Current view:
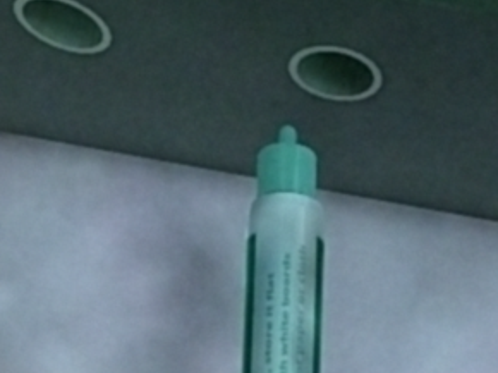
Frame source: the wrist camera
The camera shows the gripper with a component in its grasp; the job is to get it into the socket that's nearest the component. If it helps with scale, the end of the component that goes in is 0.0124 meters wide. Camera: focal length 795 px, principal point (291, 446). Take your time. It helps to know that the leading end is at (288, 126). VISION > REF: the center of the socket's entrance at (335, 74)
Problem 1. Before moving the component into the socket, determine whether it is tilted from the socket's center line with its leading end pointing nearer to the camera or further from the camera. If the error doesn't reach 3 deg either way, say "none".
further
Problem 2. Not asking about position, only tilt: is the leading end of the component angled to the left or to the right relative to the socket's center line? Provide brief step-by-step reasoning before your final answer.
Leading end at (288, 126)
50 mm back along its center line: (280, 352)
If it were straight, that would be at (247, 353)
The difference has a component of 32.4 px to the right
At about 4.84 px/mm, that's 32.4 / 4.84 = 6.7 mm
Its tail end leans asin(6.7 / 50) = 8° that way, so its leading end points to the left
Answer: left
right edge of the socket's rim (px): (373, 82)
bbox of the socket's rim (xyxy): [296, 51, 374, 96]
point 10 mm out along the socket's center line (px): (327, 118)
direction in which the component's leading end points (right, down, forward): [0.03, -0.99, 0.16]
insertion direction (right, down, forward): [0.17, -0.98, 0.09]
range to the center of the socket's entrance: 19.0 cm
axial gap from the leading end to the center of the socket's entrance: 13.3 mm
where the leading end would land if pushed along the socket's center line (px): (298, 68)
